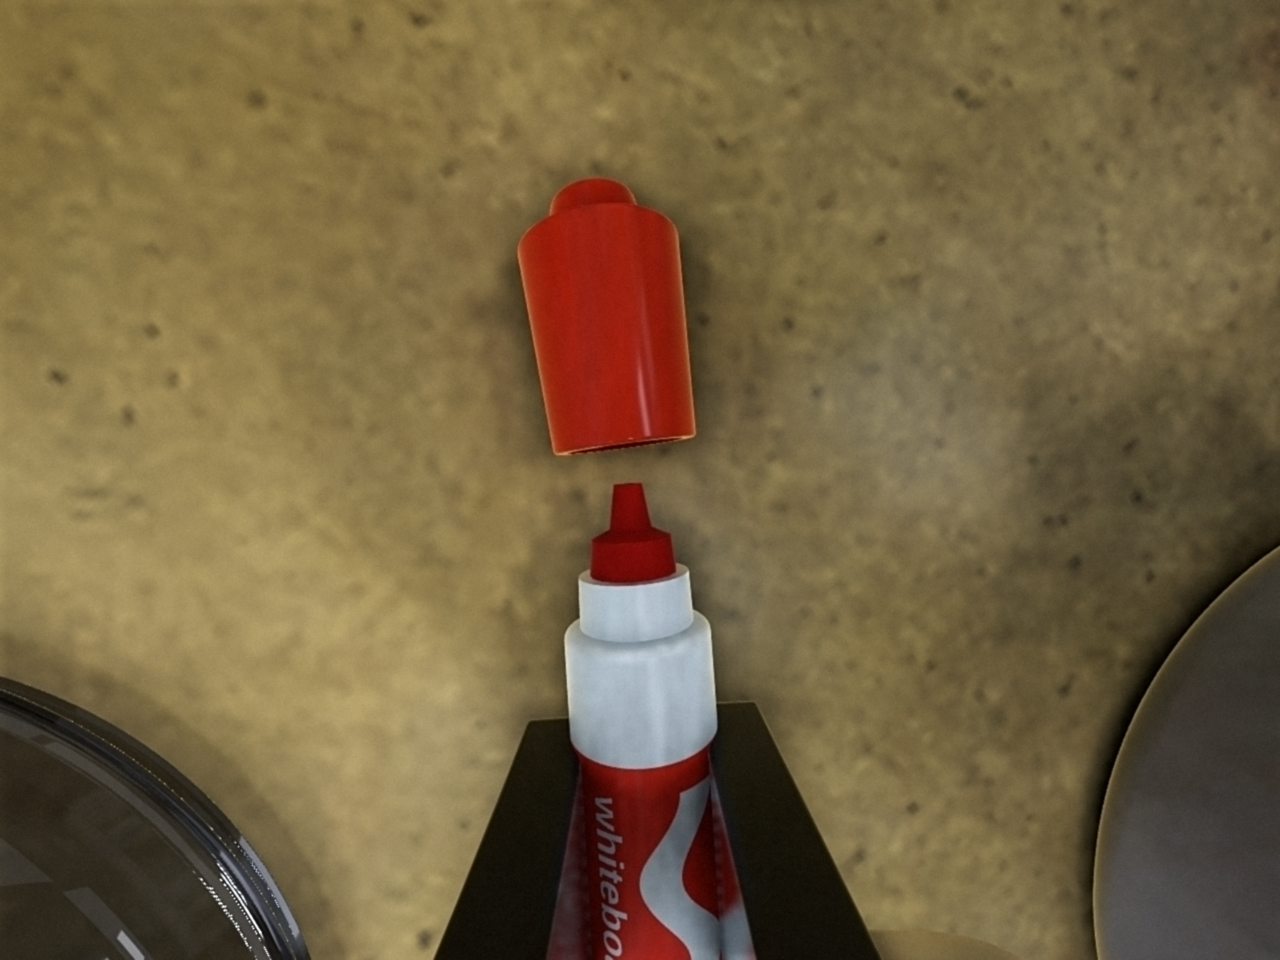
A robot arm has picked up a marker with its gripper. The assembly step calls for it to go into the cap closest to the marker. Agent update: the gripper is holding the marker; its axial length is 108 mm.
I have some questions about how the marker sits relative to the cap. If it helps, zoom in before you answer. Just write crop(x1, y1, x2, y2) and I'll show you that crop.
crop(390, 400, 790, 800)
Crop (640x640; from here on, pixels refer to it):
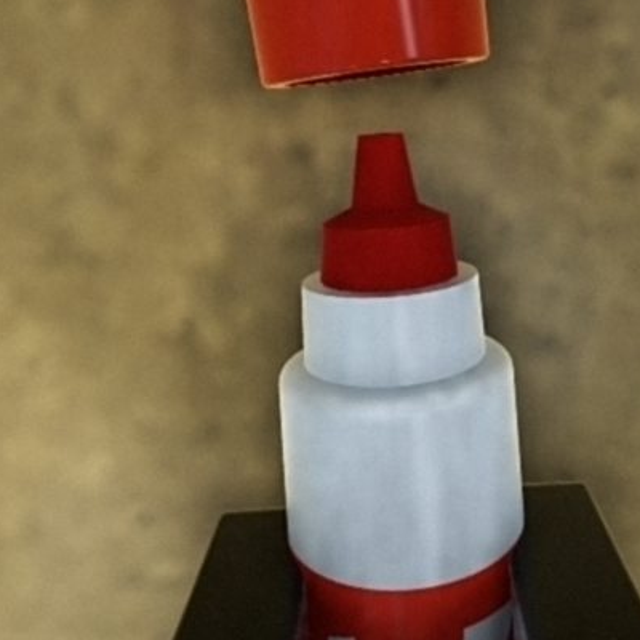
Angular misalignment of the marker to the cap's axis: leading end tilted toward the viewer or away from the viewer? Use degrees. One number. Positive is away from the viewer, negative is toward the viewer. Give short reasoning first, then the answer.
Leading end at [380, 133]
30 mm back along its center line: [408, 555]
If it were straight, that would be at [436, 547]
The difference has a component of 4.8 px toward the viewer
At about 8.72 px/mm, that's 4.8 / 8.72 = 0.6 mm
Its rear end leans asin(0.6 / 30) = 1° that way, so its leading end points away from the viewer
=> +1
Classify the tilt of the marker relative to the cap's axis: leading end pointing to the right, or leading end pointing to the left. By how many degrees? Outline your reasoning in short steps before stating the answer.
Leading end at [380, 133]
30 mm back along its center line: [408, 555]
If it were straight, that would be at [436, 547]
The difference has a component of 28.1 px to the left
At about 14.01 px/mm, that's 28.1 / 14.01 = 2.0 mm
Its rear end leans asin(2.0 / 30) = 4° that way, so its leading end points to the right
=> Right, 4°
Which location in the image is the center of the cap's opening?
[376, 73]
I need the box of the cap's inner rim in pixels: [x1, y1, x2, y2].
[284, 60, 467, 85]
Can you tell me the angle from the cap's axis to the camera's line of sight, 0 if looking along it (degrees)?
88°
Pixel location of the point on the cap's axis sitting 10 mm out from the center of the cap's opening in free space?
[395, 209]
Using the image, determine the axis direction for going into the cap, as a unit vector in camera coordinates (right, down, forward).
[-0.13, -0.99, -0.04]
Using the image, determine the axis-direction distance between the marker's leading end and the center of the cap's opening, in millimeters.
4.3 mm
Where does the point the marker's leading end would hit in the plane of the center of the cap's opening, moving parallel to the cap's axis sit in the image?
[371, 73]
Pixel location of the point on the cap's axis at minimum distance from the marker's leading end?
[384, 132]
